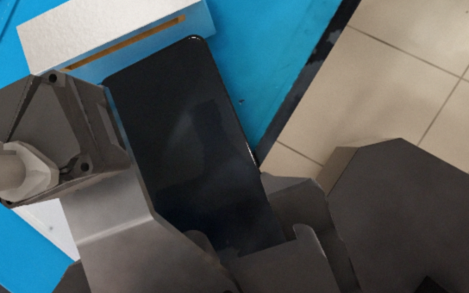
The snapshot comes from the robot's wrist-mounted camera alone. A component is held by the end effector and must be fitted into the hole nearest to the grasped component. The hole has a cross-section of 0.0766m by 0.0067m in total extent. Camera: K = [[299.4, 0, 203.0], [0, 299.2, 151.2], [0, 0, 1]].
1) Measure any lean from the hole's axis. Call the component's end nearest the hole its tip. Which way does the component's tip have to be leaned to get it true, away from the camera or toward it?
Away
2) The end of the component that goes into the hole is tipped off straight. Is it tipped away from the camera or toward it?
toward
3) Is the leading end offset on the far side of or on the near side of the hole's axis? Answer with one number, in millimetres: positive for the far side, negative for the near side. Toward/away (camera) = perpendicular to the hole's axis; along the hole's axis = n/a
6
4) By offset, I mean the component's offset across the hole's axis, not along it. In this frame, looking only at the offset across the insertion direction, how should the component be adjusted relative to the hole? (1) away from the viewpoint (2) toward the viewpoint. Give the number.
2
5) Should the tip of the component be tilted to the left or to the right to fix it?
The tip should be tilted to the right.
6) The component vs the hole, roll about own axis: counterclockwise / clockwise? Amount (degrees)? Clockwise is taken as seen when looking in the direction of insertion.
1 degree counterclockwise
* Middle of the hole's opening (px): (121, 45)
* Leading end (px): (147, 56)
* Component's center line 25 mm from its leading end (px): (163, 94)
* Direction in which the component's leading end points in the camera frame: [-0.39, -0.92, -0.07]
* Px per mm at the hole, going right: 1.7
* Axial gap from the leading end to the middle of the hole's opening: 9 mm
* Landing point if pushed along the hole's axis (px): (143, 43)
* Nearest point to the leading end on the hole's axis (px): (125, 59)
